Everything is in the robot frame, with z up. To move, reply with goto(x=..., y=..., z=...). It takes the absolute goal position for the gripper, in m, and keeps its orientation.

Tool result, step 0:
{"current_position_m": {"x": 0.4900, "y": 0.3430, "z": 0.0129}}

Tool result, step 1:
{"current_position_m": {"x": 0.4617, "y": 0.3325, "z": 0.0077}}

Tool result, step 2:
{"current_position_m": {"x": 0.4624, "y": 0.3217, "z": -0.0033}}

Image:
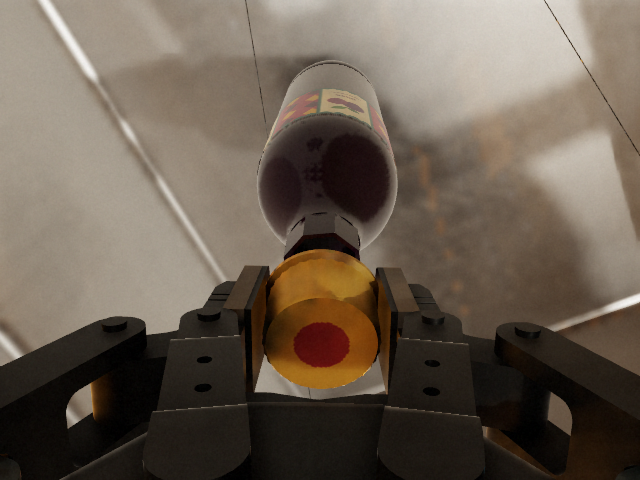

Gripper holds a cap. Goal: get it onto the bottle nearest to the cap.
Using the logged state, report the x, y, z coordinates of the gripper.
{"x": 0.4624, "y": 0.3217, "z": -0.0033}

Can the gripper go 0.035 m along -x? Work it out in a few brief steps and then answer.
Now at {"x": 0.4624, "y": 0.3217, "z": -0.0033}
Move by {"x": -0.0350, "y": 0.0000, "z": 0.0000}
x: 0.4624 - 0.0350 = 0.4274
y: 0.3217 + 0.0000 = 0.3217
z: -0.0033 + 0.0000 = -0.0033
=> goto(x=0.4274, y=0.3217, z=-0.0033)

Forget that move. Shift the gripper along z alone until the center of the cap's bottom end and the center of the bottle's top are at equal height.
goto(x=0.4624, y=0.3217, z=-0.0292)
